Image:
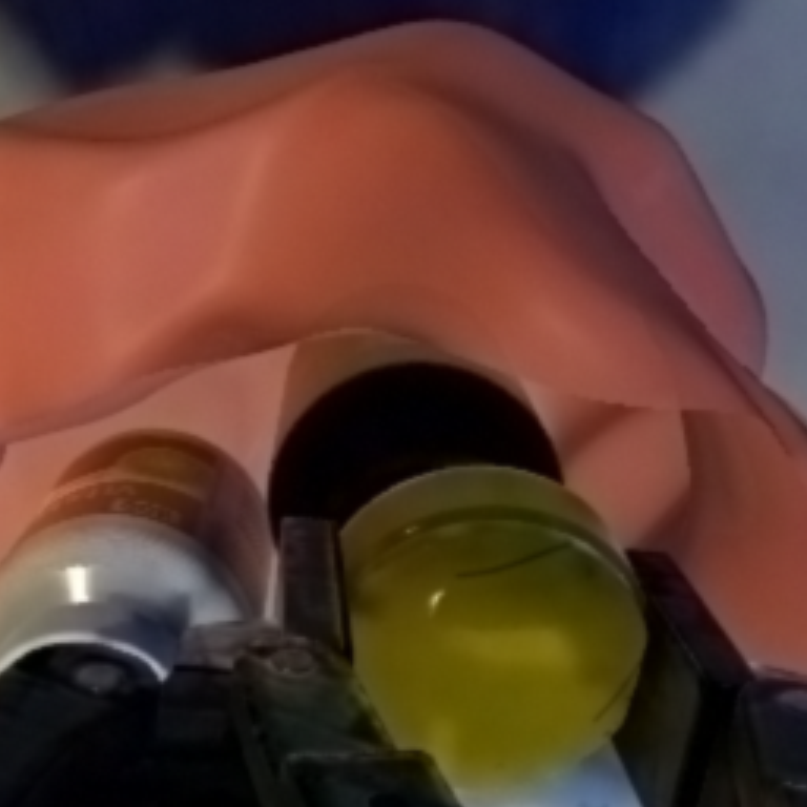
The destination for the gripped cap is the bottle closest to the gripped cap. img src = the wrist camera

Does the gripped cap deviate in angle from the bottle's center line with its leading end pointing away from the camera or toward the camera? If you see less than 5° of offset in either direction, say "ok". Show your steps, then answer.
Leading end at (470, 600)
10 mm back along its center line: (480, 647)
If it were straight, that would be at (477, 634)
The difference has a component of 13.5 px away from the camera
At about 7.39 px/mm, that's 13.5 / 7.39 = 1.8 mm
Its back end leans asin(1.8 / 10) = 10° that way, so its leading end points toward the camera
So: toward

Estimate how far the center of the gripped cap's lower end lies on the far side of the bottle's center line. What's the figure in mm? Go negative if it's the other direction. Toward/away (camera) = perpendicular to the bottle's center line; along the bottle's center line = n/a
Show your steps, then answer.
Leading end at (470, 600), bottle at (423, 567)
Gap along the axis ≈ 22.8 mm
Pushed straight on, it lands at (455, 537)
Its miss has a component of 24.6 px toward the camera
Scale that way ≈ 6.29 px/mm
Offset = 24.6 / 6.29 = 3.9 mm
So: -3.9
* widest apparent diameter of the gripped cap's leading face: 311 px
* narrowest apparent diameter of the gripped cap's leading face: 253 px
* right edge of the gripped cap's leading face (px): (625, 573)
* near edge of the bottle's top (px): (403, 467)
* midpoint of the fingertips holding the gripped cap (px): (462, 600)
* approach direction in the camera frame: [0.07, -0.32, 0.95]
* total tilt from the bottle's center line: 11°
